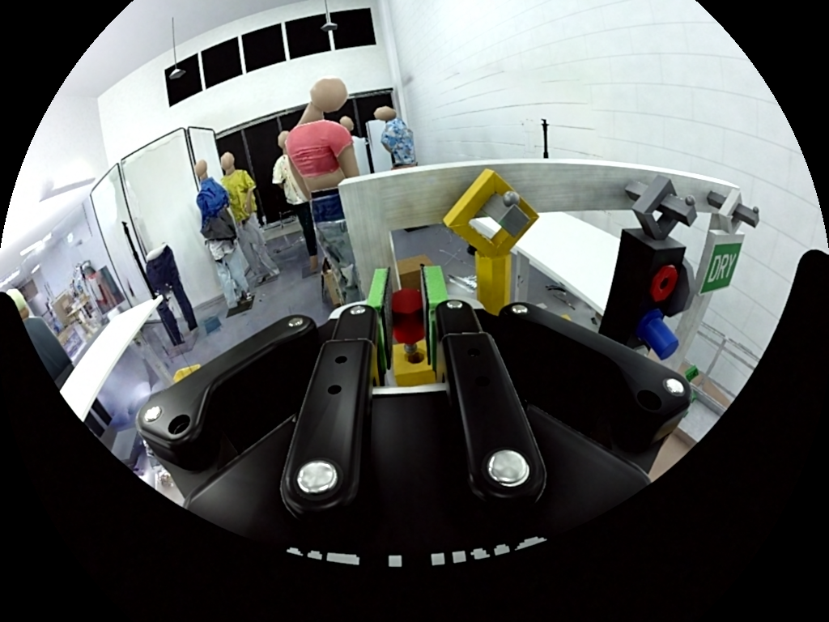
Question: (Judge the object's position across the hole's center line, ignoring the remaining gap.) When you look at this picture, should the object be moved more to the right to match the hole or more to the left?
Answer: right
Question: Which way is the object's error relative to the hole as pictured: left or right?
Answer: Left
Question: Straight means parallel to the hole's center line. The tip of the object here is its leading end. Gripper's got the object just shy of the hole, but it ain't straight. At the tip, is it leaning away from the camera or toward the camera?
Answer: Away
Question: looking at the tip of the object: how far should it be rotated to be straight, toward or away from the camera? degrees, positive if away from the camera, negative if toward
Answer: -11°
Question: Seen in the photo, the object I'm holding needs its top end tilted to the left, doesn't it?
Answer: Yes
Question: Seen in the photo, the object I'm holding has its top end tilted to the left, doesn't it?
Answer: No
